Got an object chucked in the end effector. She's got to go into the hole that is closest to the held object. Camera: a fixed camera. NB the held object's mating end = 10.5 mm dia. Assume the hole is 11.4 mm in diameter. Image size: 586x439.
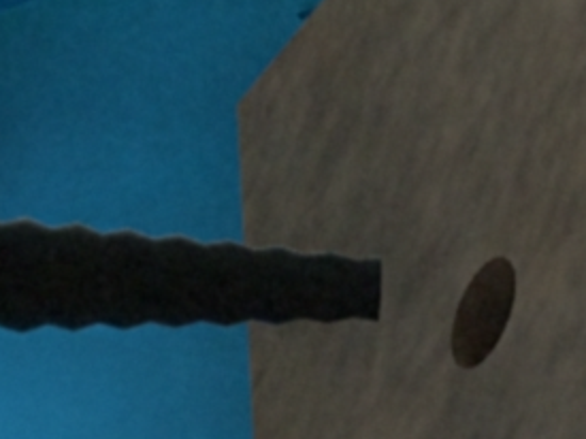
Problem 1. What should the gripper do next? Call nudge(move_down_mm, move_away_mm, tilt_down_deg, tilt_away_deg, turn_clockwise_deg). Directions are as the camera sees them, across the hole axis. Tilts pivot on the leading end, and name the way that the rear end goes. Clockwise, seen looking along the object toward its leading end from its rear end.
nudge(-1.5, -8.6, -19, -21, 0)
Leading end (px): (379, 289)
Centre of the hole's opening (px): (483, 313)
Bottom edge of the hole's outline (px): (461, 369)
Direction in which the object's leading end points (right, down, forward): [1.00, 0.04, 0.09]
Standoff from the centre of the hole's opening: 7.1 mm
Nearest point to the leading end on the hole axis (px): (420, 288)
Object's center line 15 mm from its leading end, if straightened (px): (246, 238)
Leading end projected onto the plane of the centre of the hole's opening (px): (441, 313)
